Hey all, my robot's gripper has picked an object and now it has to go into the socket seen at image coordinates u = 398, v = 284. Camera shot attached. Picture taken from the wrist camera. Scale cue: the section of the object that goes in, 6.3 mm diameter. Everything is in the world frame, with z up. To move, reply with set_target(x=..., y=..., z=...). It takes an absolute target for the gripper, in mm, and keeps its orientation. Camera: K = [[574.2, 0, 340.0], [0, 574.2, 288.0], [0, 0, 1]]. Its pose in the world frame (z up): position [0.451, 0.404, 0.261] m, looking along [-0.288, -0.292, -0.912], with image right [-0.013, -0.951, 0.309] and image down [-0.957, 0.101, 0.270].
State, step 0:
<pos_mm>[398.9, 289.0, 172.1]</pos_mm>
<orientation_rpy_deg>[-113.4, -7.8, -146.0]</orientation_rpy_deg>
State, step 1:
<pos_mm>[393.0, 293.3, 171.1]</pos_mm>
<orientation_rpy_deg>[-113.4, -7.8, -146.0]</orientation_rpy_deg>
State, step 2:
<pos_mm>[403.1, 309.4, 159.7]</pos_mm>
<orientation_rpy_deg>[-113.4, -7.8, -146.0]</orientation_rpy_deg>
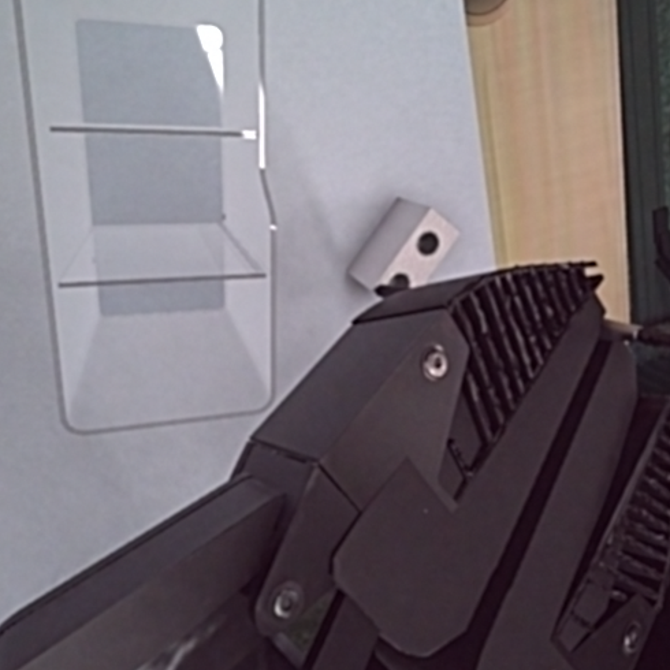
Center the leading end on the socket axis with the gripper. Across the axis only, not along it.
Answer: set_target(x=404.6, y=299.4, z=159.7)

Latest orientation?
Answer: [-113.4, -7.8, -146.0]

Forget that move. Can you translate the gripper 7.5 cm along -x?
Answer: set_target(x=328.1, y=309.4, z=159.7)
